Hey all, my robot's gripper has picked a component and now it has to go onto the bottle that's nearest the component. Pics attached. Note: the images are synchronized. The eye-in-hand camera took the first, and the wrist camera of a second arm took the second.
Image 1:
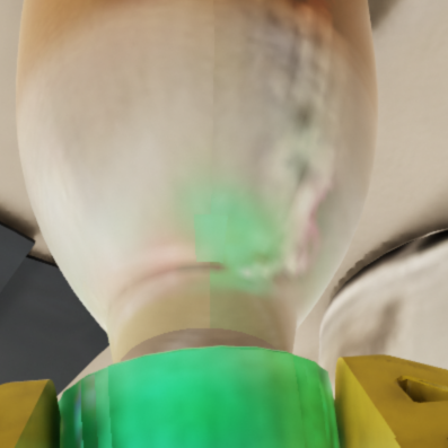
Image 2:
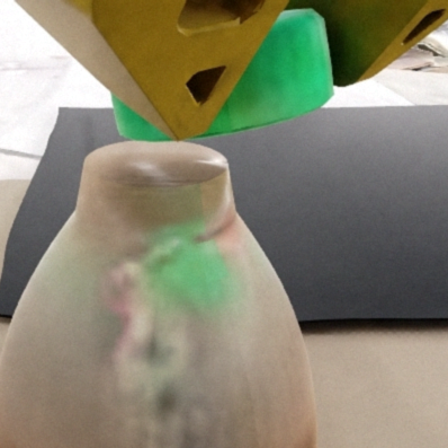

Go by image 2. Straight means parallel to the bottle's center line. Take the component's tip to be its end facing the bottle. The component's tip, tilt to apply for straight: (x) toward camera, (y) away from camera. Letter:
y
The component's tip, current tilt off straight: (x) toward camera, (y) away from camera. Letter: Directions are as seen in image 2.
x
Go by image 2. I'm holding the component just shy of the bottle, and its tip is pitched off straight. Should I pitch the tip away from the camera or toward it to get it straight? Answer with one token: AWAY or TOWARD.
AWAY
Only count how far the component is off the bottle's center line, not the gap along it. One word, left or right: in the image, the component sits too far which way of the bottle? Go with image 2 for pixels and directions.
right
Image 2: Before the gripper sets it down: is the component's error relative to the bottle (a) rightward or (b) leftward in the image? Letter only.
a
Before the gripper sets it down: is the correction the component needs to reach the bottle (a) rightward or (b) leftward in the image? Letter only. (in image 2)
b
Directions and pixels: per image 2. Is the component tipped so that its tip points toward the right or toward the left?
Its tip points toward the right.
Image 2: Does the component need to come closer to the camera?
No.
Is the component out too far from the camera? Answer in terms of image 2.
No
